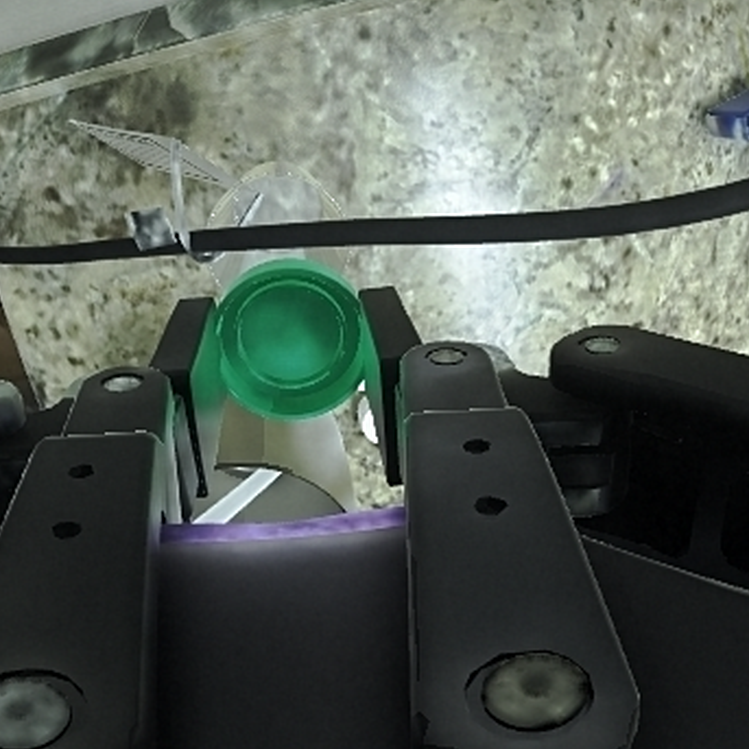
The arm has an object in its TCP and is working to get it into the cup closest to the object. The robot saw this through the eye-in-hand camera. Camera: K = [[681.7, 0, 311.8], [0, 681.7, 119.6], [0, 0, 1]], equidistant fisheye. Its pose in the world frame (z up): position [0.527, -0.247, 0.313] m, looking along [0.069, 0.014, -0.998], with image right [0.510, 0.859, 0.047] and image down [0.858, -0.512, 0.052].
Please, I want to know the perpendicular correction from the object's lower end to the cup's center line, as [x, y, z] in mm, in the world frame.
[6.7, -7.3, 0.0]
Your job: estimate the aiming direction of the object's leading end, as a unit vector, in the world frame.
[0.03, 0.00, -1.00]
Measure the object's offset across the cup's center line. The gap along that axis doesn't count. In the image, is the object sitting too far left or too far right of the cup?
Right
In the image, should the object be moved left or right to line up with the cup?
Left
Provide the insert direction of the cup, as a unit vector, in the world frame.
[0.00, 0.00, -1.00]
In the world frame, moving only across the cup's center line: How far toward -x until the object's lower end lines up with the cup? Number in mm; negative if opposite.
-6.7
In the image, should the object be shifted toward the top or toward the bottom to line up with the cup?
Toward the bottom
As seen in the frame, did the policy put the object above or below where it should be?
Above
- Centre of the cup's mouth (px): (277, 246)
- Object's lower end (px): (290, 331)
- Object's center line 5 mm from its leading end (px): (290, 339)
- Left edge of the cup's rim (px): (207, 246)
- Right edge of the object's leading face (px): (367, 330)
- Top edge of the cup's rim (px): (276, 176)
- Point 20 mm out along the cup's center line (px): (277, 260)
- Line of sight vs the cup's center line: 14°
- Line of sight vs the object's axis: 19°
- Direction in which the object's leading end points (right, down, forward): [-0.03, -0.02, 1.00]
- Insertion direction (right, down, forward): [-0.05, -0.05, 1.00]
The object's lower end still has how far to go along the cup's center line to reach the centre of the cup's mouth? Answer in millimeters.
Unclear from nearly end-on: probably 88 to 114 mm. A side view would settle it.
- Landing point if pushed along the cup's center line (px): (285, 220)
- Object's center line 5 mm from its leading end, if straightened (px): (290, 340)
